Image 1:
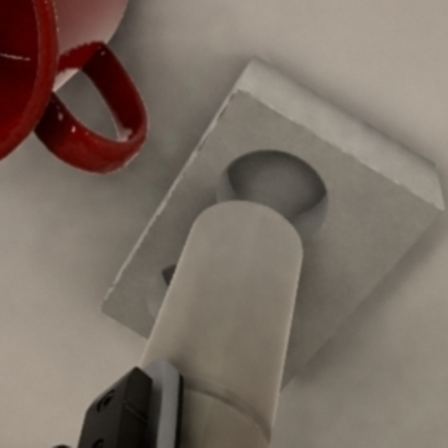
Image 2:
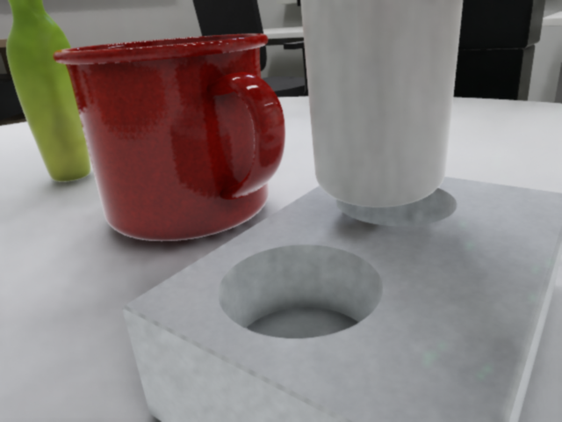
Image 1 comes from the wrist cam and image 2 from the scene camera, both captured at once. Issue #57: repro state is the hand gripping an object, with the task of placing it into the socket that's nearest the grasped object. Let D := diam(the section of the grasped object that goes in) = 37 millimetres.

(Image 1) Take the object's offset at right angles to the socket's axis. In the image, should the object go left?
No
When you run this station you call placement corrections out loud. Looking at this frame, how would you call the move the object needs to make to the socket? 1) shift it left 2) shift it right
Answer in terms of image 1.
2
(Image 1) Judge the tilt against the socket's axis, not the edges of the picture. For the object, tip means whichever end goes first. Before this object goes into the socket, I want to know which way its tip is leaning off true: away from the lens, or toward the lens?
Toward the lens
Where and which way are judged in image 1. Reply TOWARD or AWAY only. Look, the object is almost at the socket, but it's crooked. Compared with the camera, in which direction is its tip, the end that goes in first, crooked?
TOWARD
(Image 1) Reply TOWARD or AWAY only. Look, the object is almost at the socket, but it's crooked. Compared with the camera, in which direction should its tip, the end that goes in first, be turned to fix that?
AWAY
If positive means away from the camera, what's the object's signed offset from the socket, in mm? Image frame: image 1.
+10 mm
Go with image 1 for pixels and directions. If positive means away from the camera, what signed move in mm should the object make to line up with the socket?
-10 mm
